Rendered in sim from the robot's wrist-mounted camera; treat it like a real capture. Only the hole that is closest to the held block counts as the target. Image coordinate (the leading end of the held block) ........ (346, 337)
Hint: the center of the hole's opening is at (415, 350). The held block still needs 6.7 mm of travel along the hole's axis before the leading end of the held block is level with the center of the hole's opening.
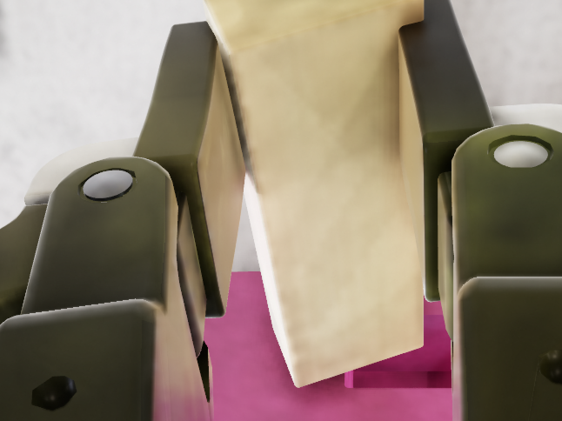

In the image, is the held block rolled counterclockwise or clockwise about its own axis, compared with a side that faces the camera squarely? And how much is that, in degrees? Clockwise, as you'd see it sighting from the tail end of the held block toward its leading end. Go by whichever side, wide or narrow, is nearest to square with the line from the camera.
counterclockwise, 15 degrees
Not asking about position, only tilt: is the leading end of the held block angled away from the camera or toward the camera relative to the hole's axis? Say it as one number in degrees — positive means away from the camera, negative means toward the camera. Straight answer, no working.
-1
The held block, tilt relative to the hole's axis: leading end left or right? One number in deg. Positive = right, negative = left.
0
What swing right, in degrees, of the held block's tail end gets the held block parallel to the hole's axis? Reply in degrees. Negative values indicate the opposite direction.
0
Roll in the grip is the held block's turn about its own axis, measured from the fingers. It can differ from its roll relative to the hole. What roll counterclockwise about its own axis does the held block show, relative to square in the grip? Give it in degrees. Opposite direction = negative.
17
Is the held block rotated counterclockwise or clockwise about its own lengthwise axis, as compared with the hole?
counterclockwise
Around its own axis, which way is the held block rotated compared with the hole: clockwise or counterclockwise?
counterclockwise
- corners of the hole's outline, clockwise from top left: (346, 315), (483, 314), (489, 388), (344, 387)
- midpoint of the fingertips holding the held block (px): (318, 80)
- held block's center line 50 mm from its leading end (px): (324, 136)
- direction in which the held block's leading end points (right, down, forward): [0.14, 0.64, 0.75]
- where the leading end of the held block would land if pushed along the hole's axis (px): (349, 357)
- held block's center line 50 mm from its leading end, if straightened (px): (322, 139)
